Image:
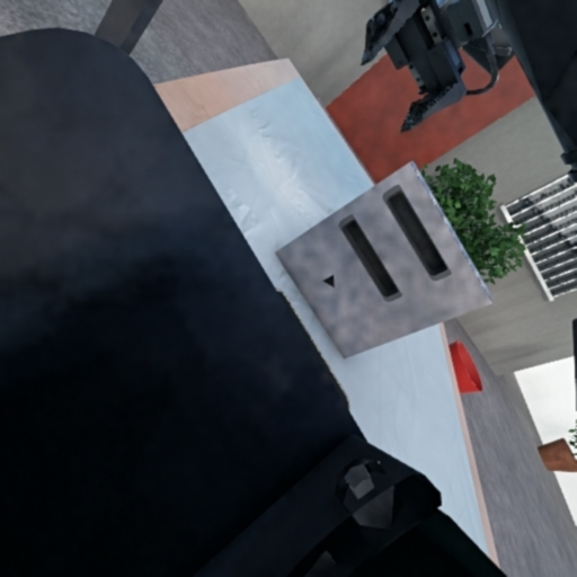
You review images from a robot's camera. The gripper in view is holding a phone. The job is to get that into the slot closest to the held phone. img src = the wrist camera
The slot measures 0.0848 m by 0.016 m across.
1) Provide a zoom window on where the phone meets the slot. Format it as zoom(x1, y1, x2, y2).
zoom(180, 190, 470, 480)
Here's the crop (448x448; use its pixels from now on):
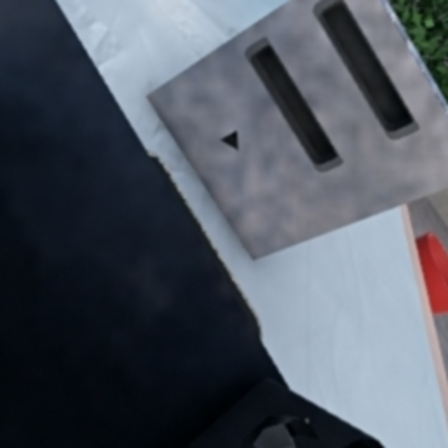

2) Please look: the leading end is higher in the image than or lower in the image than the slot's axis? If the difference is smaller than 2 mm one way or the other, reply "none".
none

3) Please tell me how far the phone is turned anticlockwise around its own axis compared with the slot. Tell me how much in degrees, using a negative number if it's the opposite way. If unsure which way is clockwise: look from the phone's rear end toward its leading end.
0

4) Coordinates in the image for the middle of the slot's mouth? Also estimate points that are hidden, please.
(293, 107)

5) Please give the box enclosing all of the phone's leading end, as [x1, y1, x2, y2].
[139, 152, 263, 329]

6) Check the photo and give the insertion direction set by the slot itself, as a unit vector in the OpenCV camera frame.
[0.39, -0.36, 0.85]

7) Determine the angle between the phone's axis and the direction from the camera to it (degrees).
34°

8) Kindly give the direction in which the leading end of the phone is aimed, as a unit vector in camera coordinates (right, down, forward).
[0.40, -0.30, 0.87]

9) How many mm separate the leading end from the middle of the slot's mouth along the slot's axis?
Hard to tell from this far: about 147 to 182 mm. A closer look would help.

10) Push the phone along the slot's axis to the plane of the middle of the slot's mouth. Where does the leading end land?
(290, 106)
